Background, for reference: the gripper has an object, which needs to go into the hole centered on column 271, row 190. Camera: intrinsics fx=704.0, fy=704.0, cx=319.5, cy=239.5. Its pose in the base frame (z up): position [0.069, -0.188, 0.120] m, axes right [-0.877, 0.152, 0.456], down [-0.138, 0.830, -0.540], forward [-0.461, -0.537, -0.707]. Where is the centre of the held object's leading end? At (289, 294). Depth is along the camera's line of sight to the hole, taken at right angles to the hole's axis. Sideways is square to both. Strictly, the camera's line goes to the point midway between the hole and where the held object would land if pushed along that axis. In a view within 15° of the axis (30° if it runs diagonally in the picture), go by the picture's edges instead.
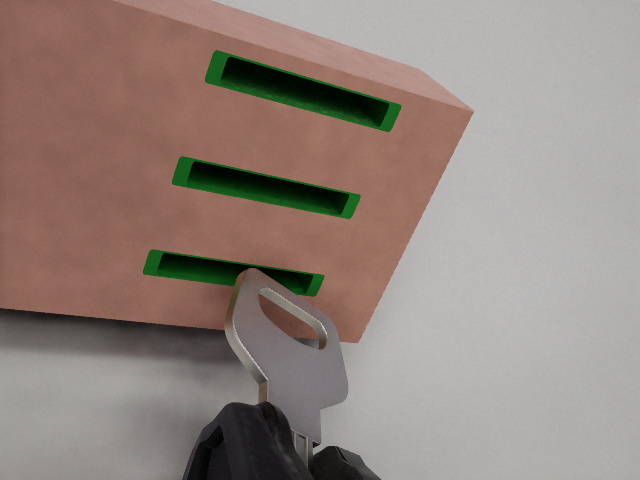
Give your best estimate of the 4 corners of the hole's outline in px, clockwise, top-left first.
(193, 160), (350, 194), (340, 215), (185, 185)
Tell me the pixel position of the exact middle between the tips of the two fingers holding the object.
(310, 427)
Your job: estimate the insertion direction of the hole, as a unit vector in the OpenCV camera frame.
[-0.33, -0.53, 0.78]
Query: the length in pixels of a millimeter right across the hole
6.2
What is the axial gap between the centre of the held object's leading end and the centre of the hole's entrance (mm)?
8.2
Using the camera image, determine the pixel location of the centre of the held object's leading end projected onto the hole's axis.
(286, 215)
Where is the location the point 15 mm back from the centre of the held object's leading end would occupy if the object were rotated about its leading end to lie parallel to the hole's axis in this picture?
(319, 354)
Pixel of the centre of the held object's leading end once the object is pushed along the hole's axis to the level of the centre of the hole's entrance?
(275, 266)
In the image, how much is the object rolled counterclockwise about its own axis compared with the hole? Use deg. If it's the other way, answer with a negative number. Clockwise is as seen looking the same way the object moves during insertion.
-23
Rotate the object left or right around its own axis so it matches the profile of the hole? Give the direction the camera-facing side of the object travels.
Left
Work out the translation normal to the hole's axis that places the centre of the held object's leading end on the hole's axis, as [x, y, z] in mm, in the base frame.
[5.8, -6.0, 12.9]
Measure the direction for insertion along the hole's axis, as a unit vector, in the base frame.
[0.00, -0.91, -0.42]
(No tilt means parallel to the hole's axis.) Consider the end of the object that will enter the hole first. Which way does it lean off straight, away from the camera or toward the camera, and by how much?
Toward the camera, 5°
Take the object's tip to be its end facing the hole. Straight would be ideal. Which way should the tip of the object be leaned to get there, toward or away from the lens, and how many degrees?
Away from the lens, 5°
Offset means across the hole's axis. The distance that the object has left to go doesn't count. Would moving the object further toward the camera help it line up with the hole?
Yes
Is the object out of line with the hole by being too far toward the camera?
No
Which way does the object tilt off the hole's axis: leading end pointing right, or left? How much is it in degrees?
20 deg right
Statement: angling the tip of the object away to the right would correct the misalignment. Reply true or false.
false
